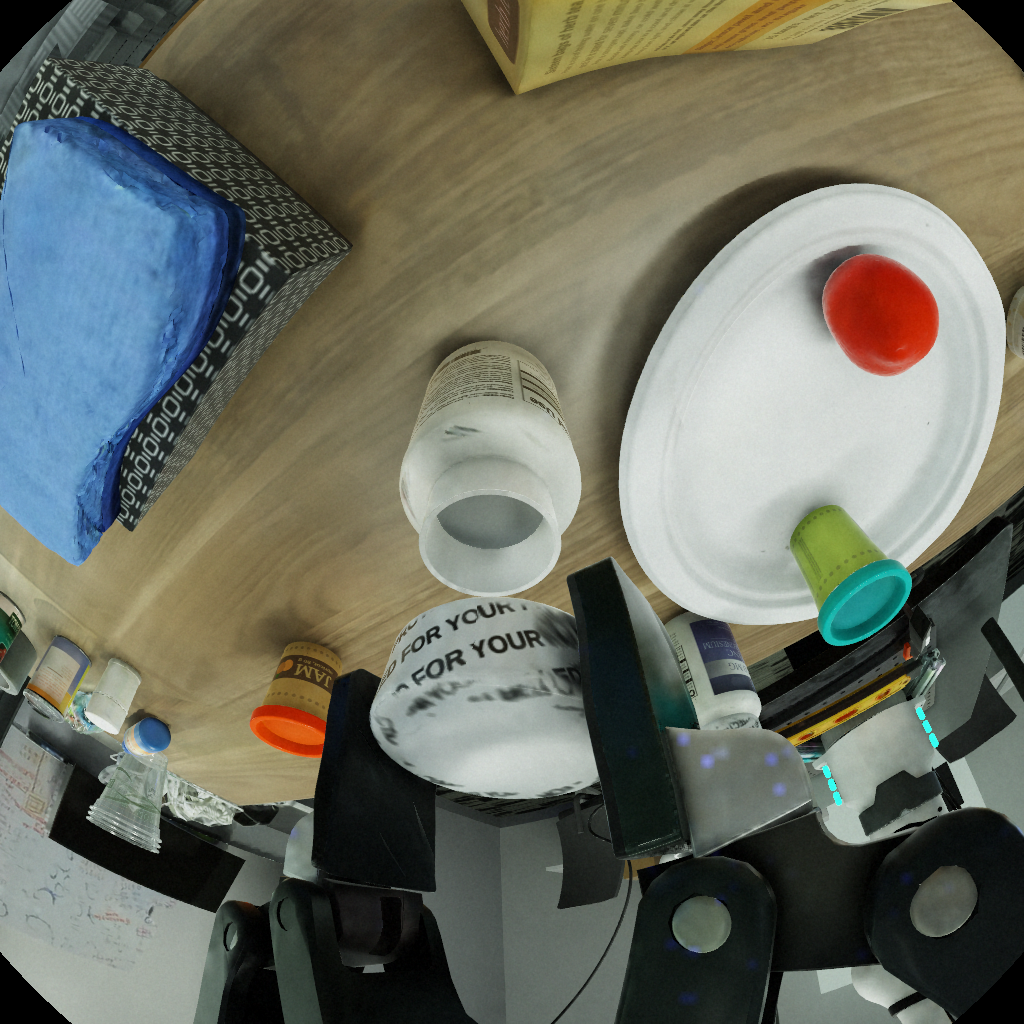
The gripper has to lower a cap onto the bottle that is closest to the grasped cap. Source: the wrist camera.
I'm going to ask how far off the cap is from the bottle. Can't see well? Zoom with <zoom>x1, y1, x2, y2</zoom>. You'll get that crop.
<zoom>320, 410, 740, 830</zoom>
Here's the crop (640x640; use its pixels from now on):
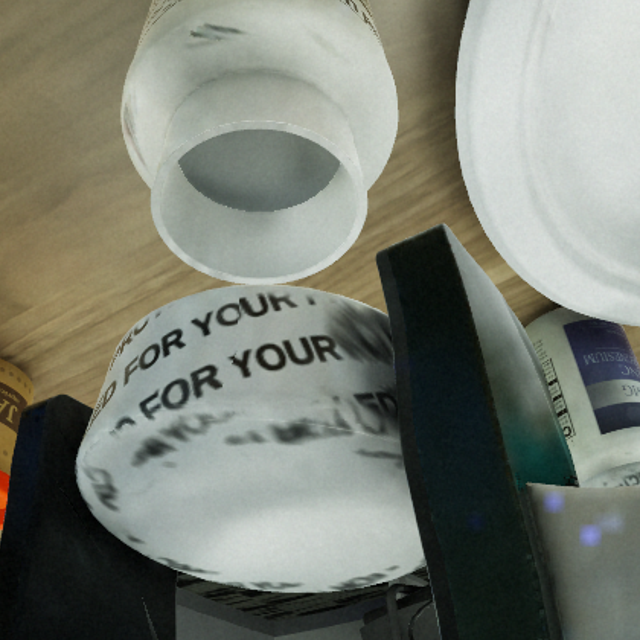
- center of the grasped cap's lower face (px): (282, 397)
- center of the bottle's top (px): (259, 211)
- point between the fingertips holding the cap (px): (259, 364)
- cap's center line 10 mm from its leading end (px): (276, 470)
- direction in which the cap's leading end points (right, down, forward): [0.06, -0.52, 0.85]
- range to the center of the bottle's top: 10.0 cm
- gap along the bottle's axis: 29.9 mm
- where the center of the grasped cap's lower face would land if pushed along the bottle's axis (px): (277, 220)
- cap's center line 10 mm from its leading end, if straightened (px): (285, 475)
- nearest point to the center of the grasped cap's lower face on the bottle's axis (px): (259, 388)

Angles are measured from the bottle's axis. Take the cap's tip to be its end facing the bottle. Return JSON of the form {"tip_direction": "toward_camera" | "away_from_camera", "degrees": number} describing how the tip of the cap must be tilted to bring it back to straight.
{"tip_direction": "toward_camera", "degrees": 5}

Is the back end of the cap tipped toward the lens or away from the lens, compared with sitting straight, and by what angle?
Toward the lens, 5°

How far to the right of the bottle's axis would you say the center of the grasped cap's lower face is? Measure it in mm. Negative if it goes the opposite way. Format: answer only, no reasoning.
2.6

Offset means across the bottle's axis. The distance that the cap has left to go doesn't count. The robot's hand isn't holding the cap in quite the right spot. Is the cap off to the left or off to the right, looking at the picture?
It's off to the right.

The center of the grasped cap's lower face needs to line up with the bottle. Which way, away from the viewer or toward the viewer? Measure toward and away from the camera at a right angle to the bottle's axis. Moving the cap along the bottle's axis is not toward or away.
toward
